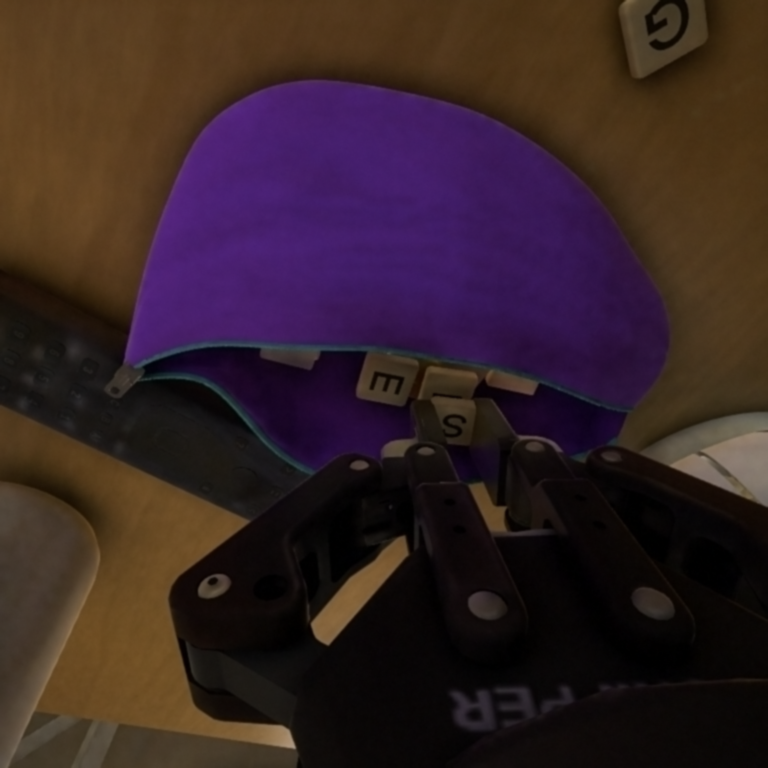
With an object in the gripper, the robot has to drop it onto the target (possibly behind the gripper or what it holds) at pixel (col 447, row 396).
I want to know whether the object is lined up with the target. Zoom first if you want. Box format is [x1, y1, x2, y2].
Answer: [390, 350, 510, 470]
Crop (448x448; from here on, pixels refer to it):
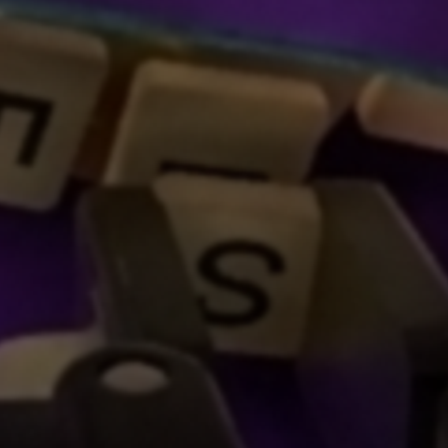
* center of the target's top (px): [214, 174]
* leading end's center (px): [227, 251]
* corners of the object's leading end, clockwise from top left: [158, 167], [350, 189], [291, 328], [111, 309]
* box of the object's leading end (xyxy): [111, 167, 350, 328]
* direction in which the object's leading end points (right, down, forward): [-0.04, -0.63, 0.78]
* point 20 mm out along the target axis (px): [248, 310]
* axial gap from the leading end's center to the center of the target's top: 5.3 mm
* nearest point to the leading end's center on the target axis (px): [222, 207]
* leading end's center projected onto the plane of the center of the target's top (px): [219, 217]
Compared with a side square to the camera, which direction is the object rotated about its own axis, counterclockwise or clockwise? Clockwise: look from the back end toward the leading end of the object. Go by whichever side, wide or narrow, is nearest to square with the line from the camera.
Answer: clockwise
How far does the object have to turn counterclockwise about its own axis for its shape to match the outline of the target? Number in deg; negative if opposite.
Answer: 0
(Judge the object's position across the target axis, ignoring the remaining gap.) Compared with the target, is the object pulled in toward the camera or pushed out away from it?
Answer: Pushed out
